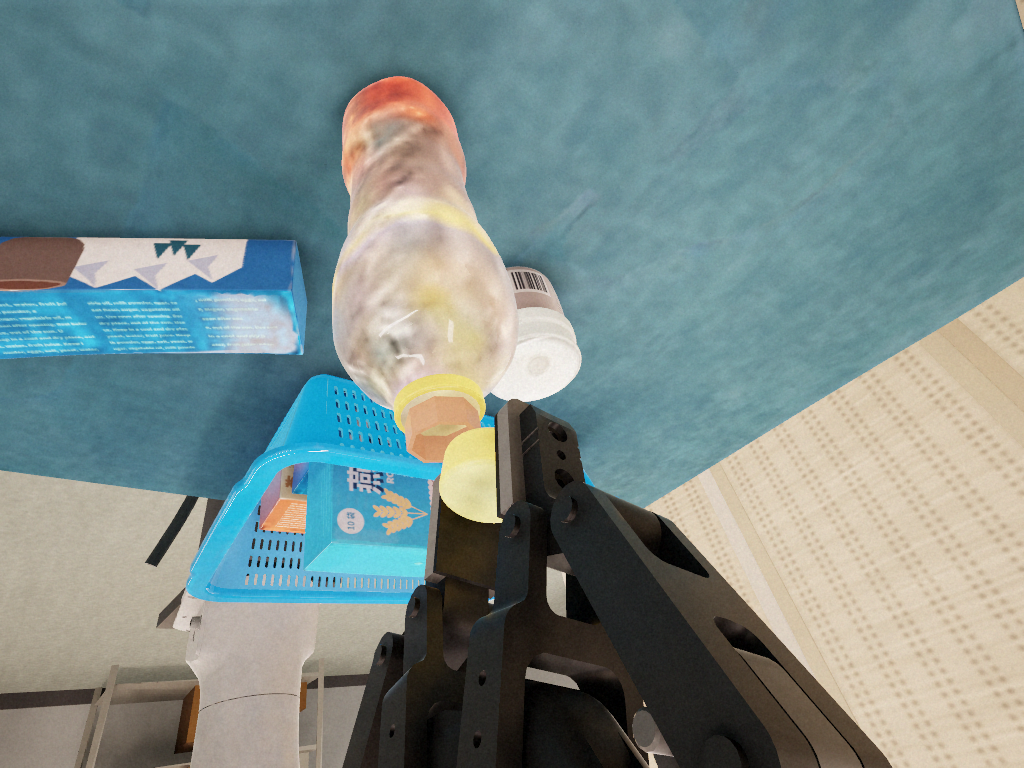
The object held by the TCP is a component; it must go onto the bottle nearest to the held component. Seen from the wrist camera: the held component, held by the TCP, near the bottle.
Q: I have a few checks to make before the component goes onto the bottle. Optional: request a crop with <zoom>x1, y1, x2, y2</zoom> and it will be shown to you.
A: <zoom>310, 340, 550, 580</zoom>
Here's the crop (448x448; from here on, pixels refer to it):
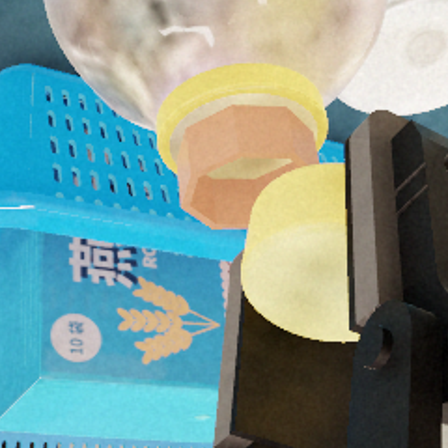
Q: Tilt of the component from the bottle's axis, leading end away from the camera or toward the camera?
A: away
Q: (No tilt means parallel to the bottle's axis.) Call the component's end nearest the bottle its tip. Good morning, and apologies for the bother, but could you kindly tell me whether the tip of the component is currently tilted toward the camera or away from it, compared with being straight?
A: Away
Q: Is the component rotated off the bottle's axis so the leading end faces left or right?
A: right
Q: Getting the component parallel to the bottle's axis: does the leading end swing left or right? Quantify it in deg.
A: 13° left
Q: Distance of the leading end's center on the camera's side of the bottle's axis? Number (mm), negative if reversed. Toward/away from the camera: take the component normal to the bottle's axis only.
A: 0
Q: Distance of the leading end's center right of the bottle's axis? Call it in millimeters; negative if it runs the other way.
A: 14
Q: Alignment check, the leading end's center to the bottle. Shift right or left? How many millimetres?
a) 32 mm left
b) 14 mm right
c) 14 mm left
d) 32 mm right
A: c
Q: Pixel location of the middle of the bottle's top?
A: [252, 192]
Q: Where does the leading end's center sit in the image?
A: [340, 222]
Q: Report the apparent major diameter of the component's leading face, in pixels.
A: 178
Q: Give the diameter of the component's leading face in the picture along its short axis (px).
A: 119
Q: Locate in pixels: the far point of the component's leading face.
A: [344, 278]
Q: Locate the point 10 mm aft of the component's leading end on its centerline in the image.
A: [336, 270]
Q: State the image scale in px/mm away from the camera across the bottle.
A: 3.3
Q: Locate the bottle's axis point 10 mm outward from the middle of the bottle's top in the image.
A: [259, 243]
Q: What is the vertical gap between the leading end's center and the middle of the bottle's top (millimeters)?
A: 9
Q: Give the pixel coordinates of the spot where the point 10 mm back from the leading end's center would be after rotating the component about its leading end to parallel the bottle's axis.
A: [352, 275]
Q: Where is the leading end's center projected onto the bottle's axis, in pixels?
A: [258, 238]
